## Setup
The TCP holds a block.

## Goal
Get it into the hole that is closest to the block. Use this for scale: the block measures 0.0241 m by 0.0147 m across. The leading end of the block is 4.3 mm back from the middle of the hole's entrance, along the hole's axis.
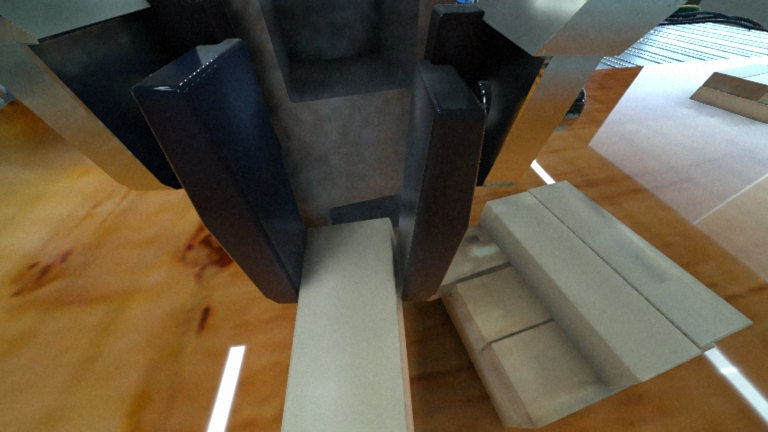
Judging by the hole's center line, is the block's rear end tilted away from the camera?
yes

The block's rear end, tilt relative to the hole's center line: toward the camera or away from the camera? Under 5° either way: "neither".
away

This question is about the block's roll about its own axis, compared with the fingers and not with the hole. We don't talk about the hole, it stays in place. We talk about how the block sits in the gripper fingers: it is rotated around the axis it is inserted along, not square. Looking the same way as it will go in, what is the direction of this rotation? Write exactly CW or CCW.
CCW

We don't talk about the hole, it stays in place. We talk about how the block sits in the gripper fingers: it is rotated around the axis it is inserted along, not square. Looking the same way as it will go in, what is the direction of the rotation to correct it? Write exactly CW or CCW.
CW

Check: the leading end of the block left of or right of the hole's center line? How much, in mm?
left, 5.7 mm

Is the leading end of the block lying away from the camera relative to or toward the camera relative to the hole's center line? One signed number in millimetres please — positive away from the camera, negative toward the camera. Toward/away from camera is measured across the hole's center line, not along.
0.4

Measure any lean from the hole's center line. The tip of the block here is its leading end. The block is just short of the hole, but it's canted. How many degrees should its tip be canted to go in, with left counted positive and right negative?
+13°

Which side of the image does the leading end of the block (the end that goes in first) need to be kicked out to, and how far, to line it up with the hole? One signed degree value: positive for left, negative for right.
13°

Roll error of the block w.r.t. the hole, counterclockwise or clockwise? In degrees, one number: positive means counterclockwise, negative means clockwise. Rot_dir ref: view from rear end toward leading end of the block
10

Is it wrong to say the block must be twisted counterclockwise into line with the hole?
Yes

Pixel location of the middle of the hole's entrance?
(368, 218)

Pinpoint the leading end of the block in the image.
(354, 233)

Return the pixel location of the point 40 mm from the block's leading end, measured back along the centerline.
(352, 396)

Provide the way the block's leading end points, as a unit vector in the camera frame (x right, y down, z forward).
[-0.06, -0.84, 0.53]

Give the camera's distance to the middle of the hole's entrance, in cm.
7.5 cm

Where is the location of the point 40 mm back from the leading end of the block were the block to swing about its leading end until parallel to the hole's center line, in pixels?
(393, 388)

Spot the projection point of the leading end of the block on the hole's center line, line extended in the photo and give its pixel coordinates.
(372, 228)

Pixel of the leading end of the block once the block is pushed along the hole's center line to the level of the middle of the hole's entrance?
(352, 223)
